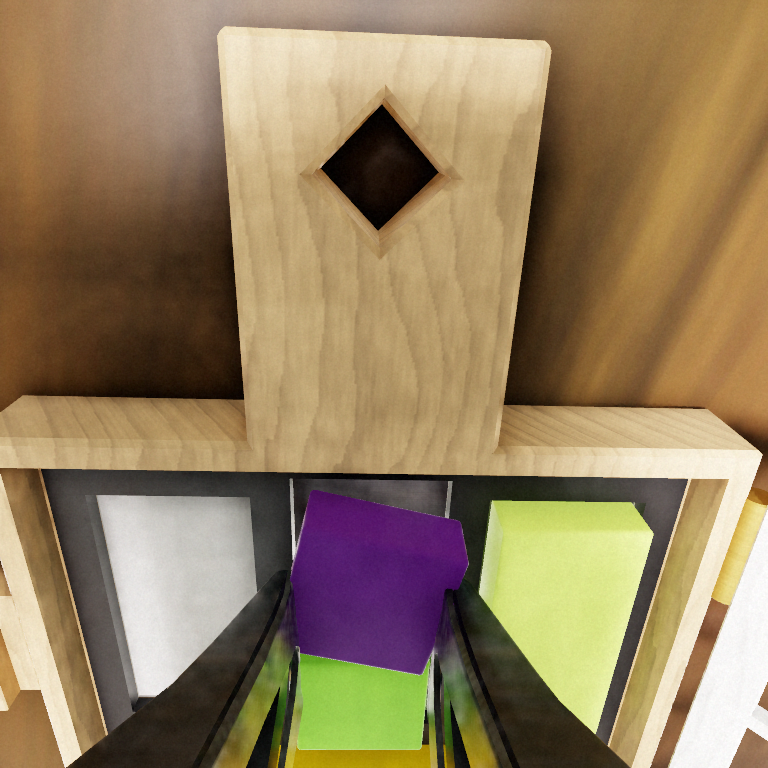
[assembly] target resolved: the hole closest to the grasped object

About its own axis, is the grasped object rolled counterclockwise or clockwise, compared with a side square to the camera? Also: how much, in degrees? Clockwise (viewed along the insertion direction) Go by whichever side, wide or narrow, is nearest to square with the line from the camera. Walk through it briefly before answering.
Across its leading end, its midline runs from [296, 547] to [439, 576]
Square to the camera, that would run from [295, 559] to [442, 564]
So it's rolled about 12° clockwise
Answer: 12 deg clockwise

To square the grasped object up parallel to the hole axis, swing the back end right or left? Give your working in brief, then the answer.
Leading end at [368, 561]
10 mm back along its center line: [367, 603]
If it were straight, that would be at [368, 603]
The difference has a component of 1.6 px left
At about 5.95 px/mm, that's 1.6 / 5.95 = 0.3 mm
Its back end leans asin(0.3 / 10) = 2° that way, so its leading end points right
Answer: Right

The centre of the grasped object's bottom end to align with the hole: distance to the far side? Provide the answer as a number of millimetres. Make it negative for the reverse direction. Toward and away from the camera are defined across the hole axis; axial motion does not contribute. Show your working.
Leading end at [368, 561], hole at [369, 544]
Gap along the axis ≈ 4.8 mm
Pushed straight in, it lands at [368, 544]
Its miss has a component of 0.1 px to the near side
Scale that way ≈ 4.14 px/mm
Offset = 0.1 / 4.14 = 0.0 mm
Answer: 0.0

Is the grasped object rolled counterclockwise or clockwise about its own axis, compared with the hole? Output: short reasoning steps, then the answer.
Across its leading end, its midline runs from [296, 547] to [439, 576]
Matched to the hole, that would run from [295, 559] to [442, 563]
So it's rolled about 13° clockwise
Answer: Clockwise

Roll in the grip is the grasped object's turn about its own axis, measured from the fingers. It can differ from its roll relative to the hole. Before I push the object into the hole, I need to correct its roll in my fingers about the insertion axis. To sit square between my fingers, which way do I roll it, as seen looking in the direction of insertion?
Counterclockwise

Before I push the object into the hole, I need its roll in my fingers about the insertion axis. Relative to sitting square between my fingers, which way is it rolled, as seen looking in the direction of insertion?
Clockwise
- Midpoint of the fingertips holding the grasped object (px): [365, 606]
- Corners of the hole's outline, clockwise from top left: [288, 478], [453, 480], [440, 603], [293, 602]
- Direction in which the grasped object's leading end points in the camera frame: [0.00, -0.42, 0.91]
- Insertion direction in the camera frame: [-0.03, -0.41, 0.91]
